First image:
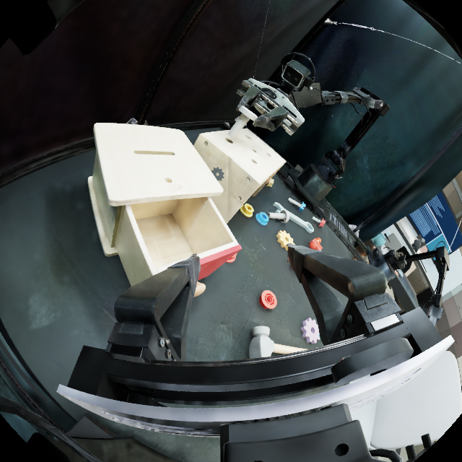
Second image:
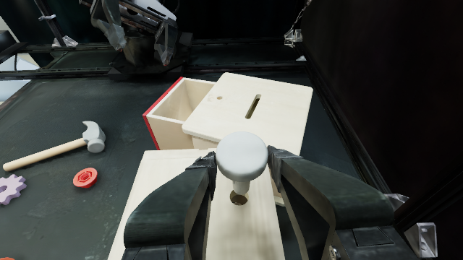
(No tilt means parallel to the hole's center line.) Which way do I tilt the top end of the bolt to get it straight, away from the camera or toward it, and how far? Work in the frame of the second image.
Away from the camera, 7 degrees
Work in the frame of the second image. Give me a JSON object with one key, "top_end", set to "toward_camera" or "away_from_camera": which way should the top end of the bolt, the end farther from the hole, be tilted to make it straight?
{"top_end": "away_from_camera"}
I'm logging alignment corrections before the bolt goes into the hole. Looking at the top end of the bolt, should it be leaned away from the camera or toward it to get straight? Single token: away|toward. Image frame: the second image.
away
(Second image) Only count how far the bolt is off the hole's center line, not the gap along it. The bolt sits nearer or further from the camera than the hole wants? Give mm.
Further, 3.0 mm.
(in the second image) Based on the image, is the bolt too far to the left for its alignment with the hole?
No
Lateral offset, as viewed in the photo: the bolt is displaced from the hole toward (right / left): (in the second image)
Right
